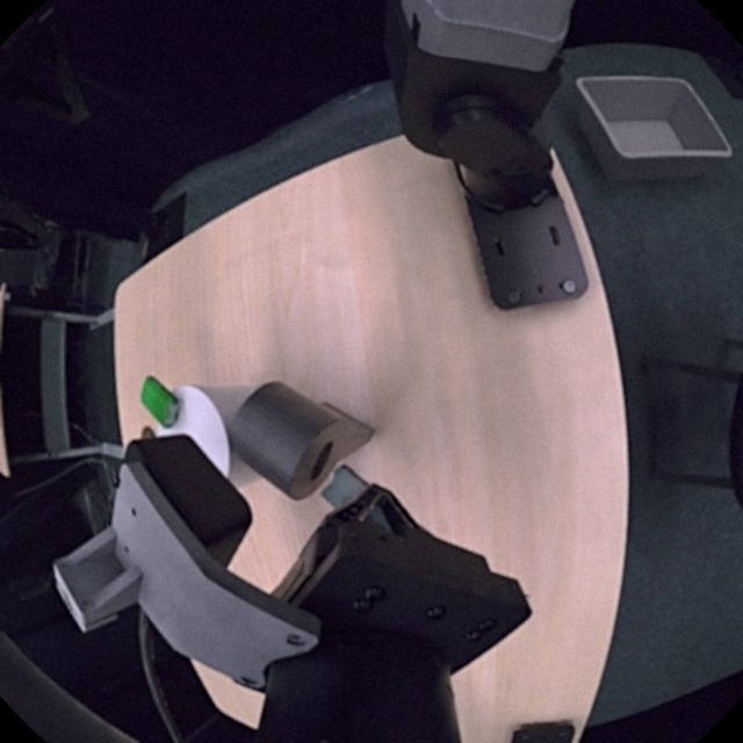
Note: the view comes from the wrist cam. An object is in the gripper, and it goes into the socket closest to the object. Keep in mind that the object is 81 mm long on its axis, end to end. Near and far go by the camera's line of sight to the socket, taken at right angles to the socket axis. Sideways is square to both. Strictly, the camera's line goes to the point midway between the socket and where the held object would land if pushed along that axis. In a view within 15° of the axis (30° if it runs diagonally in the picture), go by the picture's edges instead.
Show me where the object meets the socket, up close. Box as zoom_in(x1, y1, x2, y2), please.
zoom_in(260, 420, 400, 560)
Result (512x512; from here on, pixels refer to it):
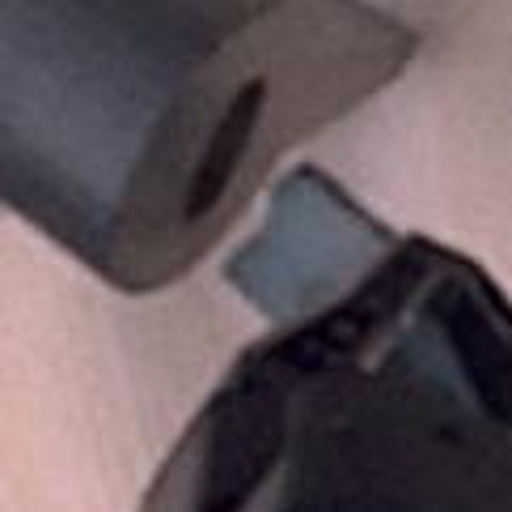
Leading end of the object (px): (266, 218)
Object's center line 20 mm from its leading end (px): (358, 301)

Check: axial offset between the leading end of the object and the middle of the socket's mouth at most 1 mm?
No
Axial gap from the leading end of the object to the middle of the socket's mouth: 9.7 mm
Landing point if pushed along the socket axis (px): (218, 186)

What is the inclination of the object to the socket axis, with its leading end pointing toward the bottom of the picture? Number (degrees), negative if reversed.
-9

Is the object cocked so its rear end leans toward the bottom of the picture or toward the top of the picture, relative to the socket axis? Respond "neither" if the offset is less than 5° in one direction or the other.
Down

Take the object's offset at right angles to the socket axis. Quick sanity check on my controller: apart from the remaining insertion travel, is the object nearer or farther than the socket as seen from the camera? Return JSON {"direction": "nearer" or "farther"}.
{"direction": "farther"}

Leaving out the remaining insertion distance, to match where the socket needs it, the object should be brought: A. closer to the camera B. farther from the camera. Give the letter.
A
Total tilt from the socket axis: 9°
